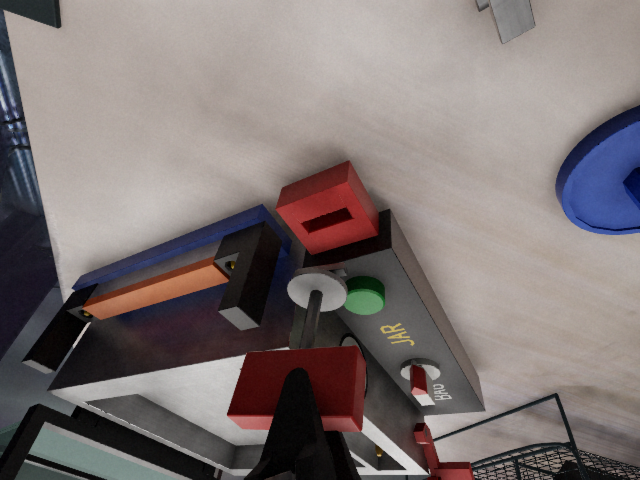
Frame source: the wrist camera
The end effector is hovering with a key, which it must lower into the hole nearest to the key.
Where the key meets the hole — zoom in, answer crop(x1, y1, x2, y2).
crop(180, 160, 440, 420)
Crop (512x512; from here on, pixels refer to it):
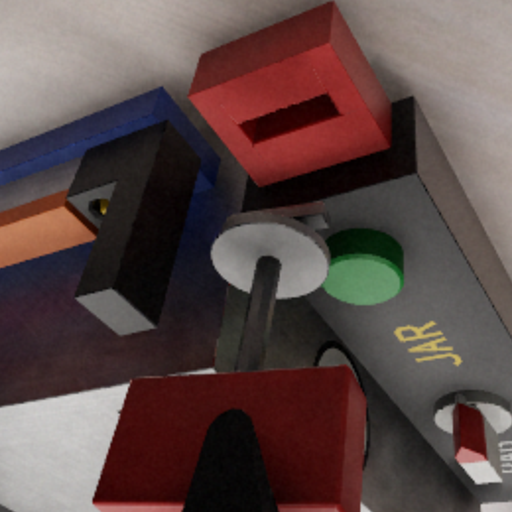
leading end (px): [279, 211]
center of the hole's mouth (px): [288, 119]
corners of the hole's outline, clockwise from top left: [238, 124], [327, 93], [340, 114], [252, 143]
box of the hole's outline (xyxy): [238, 93, 340, 143]
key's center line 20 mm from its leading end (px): [265, 281]
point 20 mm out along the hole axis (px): [280, 173]
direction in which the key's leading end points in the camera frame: [0.15, -0.68, 0.72]
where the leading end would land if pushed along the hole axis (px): [293, 113]
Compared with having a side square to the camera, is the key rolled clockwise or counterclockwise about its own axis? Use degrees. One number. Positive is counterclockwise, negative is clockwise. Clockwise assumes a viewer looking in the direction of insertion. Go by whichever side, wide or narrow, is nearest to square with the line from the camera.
27
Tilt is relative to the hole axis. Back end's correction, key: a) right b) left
a
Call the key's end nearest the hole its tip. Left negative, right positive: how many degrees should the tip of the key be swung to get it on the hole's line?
-2°
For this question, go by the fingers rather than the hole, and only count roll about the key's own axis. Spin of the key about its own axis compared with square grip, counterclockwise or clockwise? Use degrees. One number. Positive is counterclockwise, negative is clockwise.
-9
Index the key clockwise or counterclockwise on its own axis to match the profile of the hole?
counterclockwise
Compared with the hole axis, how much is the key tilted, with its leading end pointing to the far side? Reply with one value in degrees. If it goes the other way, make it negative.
1
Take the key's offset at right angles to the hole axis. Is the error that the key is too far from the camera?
No
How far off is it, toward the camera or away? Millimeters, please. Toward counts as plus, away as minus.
+2.4 mm
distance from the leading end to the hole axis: 2.7 mm
